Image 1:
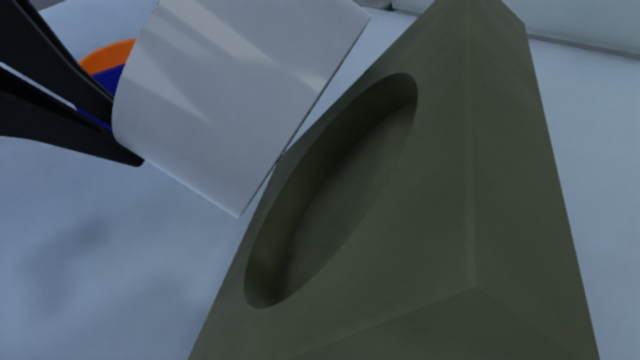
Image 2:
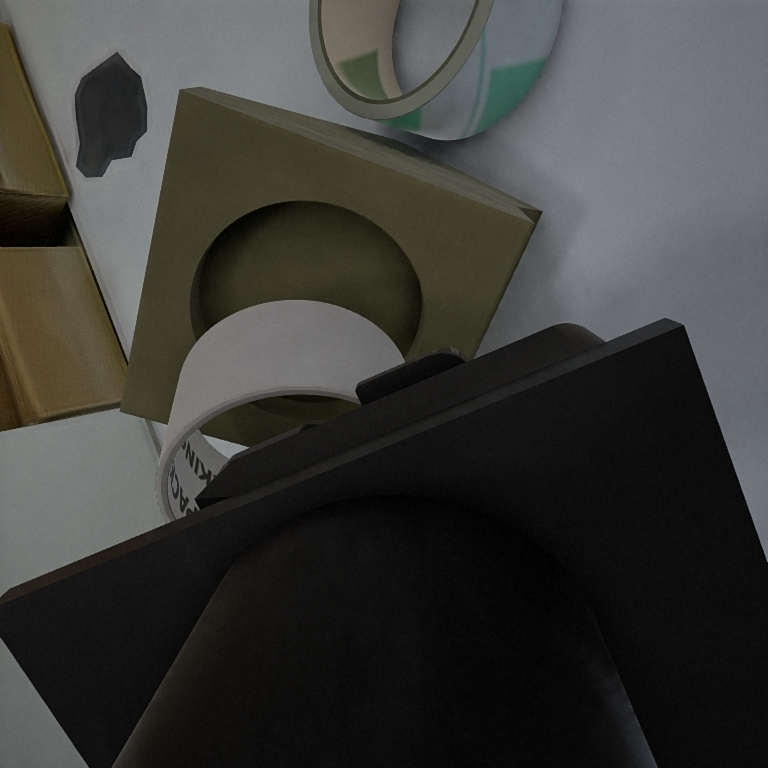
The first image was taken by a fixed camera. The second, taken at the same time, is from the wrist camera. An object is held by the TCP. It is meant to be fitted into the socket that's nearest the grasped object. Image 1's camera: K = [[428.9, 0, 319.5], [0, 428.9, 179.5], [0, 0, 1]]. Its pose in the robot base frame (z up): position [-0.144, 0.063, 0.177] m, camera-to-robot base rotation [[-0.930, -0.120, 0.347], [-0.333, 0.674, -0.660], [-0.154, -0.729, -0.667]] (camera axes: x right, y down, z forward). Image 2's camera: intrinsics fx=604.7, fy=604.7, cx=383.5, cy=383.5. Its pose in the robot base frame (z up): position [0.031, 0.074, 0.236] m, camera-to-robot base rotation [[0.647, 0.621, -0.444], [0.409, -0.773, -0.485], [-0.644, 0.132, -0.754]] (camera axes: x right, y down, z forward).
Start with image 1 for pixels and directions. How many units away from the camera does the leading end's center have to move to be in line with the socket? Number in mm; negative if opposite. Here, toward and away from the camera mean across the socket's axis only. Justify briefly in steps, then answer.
Image 1: leading end at [304, 120], socket at [320, 183]
Image 2: leading end at [297, 400], socket at [308, 320]
Let g be the gap along the axis, d the offset away from image 1's camera, and s the offset downward in image 1
s ≈ -14.0 mm
In image 1 it looks 17.4 mm out along the axis: 0.96 g + 0.29 d + 0.02 s = 17.4
In image 2 it looks 29.2 mm out along the axis: 0.38 g + 0.75 d - 0.54 s = 29.2
Solving: g = 11.5 mm, d = 23.1 mm
=> -23.1
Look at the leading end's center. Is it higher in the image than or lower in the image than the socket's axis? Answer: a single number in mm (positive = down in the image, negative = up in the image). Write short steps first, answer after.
Leading end at [304, 120], socket at [320, 183]
Gap along the axis ≈ 11.5 mm
Pushed straight in, it lands at [329, 138]
Its miss has a component of 41.4 px up in the image
Scale that way ≈ 2.96 px/mm
Offset = 41.4 / 2.96 = 14.0 mm
=> -14.0
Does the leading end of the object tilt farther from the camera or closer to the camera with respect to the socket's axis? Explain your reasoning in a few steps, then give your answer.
If it were straight, the object would be seen about 80° from end-on
It's seen about 90° from end-on
Its tail end leans 90 - 80 = 10° farther from the camera, so its leading end points closer to the camera
=> Closer
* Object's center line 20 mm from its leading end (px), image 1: [256, 88]
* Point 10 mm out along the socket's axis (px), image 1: [294, 165]
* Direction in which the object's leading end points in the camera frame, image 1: [0.83, 0.55, 0.10]
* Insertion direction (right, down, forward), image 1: [0.79, 0.55, 0.28]
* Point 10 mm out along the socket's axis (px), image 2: [306, 331]
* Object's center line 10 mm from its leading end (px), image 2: [297, 417]
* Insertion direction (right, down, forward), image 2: [-0.03, -0.47, 0.88]
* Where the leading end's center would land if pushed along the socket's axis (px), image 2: [300, 385]
